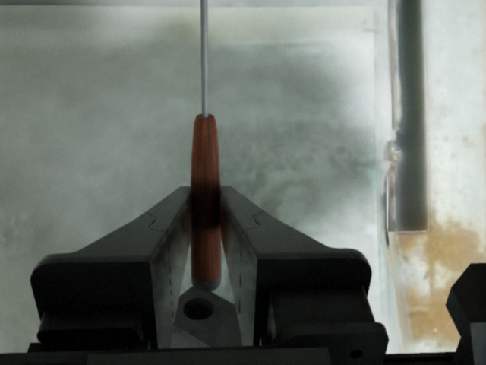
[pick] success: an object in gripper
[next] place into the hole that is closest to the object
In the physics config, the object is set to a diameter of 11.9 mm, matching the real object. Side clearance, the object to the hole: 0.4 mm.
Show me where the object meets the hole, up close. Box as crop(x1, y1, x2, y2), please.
crop(110, 205, 270, 365)
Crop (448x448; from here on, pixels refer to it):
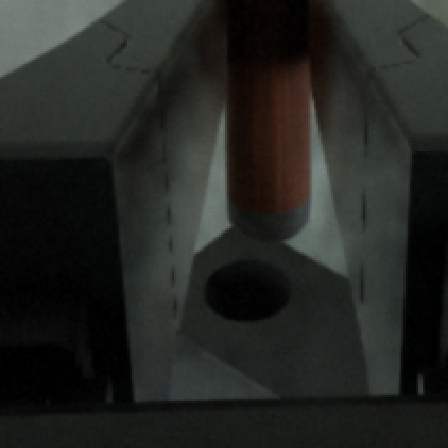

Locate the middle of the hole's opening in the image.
(248, 290)

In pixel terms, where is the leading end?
(269, 222)

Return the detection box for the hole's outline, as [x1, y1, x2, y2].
[203, 259, 292, 321]

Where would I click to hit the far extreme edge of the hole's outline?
(247, 259)

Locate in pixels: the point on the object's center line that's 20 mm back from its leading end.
(268, 102)

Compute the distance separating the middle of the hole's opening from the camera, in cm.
22.7 cm

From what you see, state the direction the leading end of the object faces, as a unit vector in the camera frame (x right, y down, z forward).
[-0.02, 0.89, 0.45]

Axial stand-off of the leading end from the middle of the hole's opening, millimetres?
12.4 mm

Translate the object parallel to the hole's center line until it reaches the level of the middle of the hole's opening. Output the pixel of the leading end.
(270, 289)

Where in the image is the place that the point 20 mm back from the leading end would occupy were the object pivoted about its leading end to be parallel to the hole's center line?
(268, 107)

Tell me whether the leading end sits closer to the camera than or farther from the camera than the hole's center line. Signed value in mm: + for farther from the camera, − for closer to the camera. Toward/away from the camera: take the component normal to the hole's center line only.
0.0

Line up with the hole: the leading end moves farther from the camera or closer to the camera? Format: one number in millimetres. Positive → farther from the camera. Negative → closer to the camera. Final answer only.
0.0

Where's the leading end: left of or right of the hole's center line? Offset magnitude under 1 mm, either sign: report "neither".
Right

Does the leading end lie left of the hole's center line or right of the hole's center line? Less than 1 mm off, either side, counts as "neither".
Right

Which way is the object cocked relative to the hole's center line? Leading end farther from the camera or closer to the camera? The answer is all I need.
Closer

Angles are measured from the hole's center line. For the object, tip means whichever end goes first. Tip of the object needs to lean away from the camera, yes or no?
Yes
